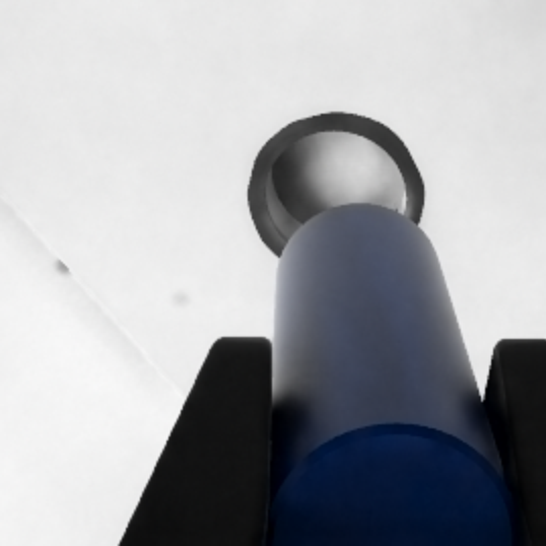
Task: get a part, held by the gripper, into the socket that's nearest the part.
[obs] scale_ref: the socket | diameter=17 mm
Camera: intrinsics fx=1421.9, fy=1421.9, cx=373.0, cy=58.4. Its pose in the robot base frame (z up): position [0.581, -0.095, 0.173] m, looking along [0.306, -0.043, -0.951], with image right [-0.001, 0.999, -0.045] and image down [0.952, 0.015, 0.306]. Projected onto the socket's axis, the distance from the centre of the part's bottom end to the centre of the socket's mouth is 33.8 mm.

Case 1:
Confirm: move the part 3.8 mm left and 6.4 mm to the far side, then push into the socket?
No. Tilt the part's tail end 5° left and 8° to the far side, pivoting on its leading end. Then make that move, and push it straight in.
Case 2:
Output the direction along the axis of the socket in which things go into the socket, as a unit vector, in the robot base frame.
[0.00, 0.00, -1.00]
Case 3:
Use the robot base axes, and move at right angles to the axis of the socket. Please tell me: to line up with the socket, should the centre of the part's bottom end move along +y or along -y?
-y
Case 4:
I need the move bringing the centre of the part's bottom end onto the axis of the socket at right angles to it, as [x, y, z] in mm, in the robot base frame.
[5.8, -4.7, 0.0]
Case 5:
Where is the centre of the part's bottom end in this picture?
(358, 282)
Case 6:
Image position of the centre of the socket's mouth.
(335, 197)
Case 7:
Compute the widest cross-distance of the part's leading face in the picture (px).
167 px
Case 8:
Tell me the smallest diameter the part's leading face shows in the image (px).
158 px
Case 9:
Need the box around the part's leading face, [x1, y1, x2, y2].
[275, 201, 441, 360]
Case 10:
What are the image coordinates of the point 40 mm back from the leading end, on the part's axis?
(383, 476)
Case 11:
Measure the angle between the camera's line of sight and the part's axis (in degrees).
20°
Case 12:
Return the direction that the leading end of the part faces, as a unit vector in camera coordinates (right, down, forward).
[-0.05, -0.18, 0.98]
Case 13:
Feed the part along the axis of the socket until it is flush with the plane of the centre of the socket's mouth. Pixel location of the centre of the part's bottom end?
(374, 153)
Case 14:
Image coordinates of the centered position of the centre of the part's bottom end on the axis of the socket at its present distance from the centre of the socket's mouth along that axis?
(311, 334)
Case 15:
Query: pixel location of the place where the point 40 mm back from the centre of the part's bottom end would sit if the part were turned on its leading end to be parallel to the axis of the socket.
(327, 541)
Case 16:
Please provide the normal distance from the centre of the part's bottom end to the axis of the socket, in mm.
7.4 mm
